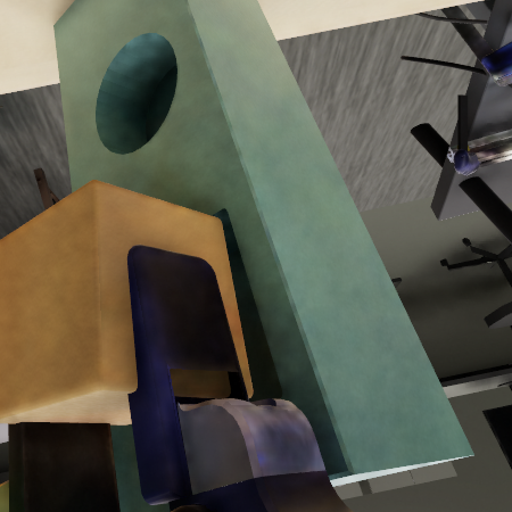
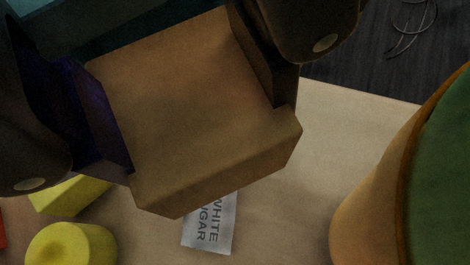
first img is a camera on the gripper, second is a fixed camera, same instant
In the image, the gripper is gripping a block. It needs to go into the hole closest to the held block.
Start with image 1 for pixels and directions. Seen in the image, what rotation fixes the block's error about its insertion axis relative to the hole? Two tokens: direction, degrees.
anticlockwise 5
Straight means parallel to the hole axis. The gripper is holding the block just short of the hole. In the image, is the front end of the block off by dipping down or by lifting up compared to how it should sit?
down
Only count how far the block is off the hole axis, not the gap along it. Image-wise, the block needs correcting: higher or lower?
Lower
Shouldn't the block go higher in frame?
No
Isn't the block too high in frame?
Yes
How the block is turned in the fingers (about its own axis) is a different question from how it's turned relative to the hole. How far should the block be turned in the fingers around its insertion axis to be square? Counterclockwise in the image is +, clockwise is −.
6°
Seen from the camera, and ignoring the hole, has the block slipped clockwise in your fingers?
Yes
